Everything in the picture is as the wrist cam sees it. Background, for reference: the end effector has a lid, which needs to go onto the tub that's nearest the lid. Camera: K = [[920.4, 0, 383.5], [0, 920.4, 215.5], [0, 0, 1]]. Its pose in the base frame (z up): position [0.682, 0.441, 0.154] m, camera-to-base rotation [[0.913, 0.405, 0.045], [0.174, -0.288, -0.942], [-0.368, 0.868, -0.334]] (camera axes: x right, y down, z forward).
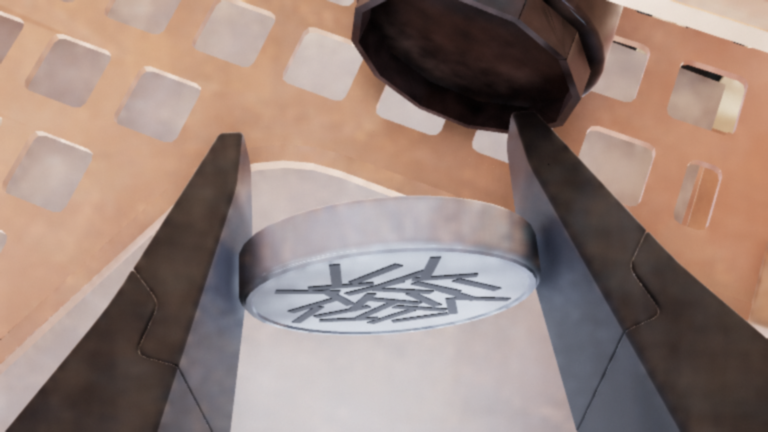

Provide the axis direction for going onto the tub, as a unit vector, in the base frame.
[0.00, 0.00, -1.00]

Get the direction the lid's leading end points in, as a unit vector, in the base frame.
[-0.43, -0.09, -0.90]

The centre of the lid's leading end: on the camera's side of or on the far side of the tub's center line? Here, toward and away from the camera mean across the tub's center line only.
Far side

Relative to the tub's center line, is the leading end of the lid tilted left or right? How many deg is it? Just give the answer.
Left, 25.5°

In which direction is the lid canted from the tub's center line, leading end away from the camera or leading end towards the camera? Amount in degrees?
Away, 3.6°

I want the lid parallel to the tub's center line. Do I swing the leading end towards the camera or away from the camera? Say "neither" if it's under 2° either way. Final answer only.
Towards

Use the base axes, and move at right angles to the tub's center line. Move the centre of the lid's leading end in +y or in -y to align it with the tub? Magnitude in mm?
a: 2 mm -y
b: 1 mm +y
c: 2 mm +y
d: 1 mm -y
c

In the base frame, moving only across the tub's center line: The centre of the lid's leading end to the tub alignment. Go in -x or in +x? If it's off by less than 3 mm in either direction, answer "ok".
ok
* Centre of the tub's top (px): (461,68)
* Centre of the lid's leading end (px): (387,250)
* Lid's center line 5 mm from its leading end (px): (389,279)
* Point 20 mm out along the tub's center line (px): (420,166)
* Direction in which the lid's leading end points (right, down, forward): [-0.07, -0.93, 0.36]
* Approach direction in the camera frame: [0.37, -0.87, 0.33]
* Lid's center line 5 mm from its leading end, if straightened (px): (375,277)
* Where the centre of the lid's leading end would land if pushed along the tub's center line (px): (460,75)
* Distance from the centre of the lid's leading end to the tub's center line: 2 mm
